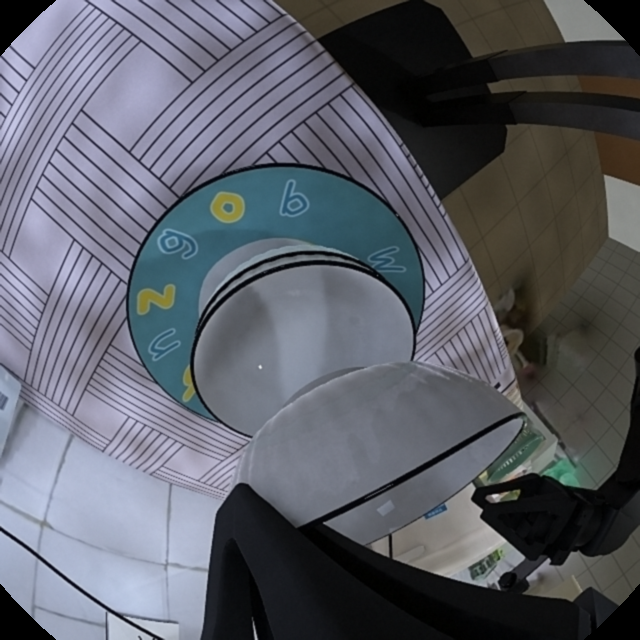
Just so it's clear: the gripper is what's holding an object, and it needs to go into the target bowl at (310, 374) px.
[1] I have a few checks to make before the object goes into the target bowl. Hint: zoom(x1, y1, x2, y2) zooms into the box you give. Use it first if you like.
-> zoom(160, 180, 540, 560)
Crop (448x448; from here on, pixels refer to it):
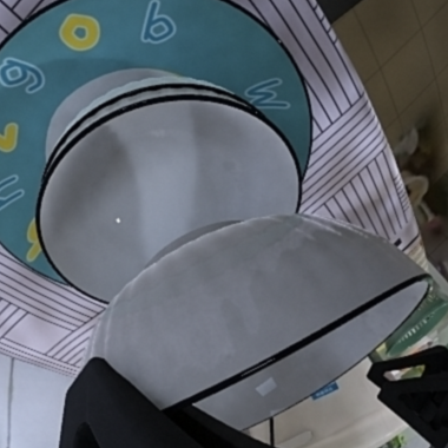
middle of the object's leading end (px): (206, 272)
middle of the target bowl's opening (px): (177, 229)
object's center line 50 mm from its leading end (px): (267, 387)
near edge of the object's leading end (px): (193, 230)
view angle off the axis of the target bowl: 44°
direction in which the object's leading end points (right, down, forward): [-0.36, -0.56, 0.75]
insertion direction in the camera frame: [-0.24, -0.51, 0.83]
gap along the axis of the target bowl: 23 mm
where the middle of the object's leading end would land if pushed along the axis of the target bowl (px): (191, 233)
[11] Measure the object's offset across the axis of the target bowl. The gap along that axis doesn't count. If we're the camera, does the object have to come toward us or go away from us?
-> toward us
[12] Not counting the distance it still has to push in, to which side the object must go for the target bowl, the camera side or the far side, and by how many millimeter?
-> To the camera side, 5 mm.
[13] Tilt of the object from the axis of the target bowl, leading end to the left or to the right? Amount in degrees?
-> left, 6°
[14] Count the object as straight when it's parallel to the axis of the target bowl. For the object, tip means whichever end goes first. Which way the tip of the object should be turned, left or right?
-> It should be turned to the right.
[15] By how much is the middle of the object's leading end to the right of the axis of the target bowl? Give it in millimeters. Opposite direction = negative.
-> 5
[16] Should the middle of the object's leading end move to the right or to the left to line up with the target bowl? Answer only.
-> left
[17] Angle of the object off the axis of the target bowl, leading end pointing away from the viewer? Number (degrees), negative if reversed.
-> -7
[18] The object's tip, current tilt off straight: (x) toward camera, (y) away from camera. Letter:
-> x
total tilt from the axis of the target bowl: 9°
